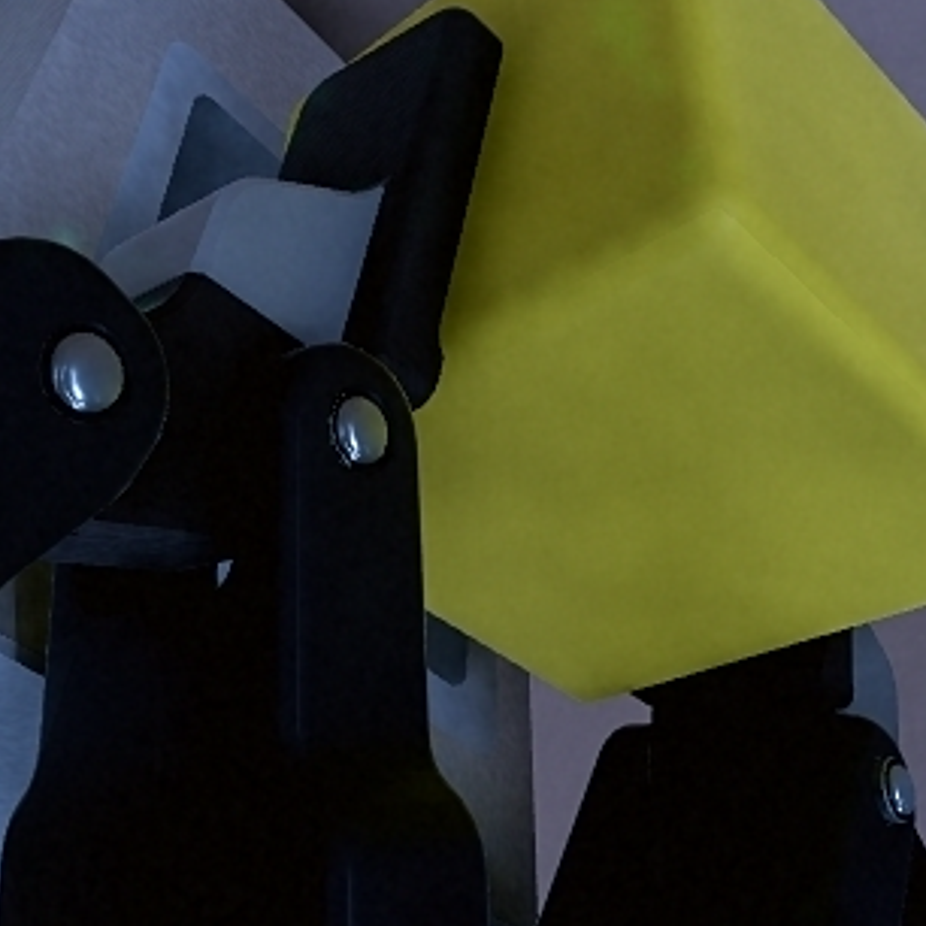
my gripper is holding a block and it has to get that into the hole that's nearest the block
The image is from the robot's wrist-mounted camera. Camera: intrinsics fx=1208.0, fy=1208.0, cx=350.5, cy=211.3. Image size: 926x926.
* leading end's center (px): [425, 392]
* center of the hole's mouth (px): [324, 372]
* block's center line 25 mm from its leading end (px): [618, 291]
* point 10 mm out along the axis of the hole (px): [393, 335]
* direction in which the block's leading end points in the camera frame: [-0.69, 0.46, 0.56]
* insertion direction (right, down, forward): [-0.75, 0.46, 0.47]
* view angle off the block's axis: 55°
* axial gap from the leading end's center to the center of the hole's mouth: 10.6 mm
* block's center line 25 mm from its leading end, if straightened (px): [628, 290]
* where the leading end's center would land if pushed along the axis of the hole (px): [350, 429]
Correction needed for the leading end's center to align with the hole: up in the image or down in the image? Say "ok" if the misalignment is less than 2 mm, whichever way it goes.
up
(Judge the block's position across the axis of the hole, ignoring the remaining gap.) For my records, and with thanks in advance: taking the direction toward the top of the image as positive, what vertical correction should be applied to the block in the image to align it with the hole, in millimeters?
+6.8 mm
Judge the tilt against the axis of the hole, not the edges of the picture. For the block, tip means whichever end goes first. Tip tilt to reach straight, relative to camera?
6° toward the camera.
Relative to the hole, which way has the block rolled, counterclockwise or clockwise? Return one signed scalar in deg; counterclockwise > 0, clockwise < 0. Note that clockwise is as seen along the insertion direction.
1
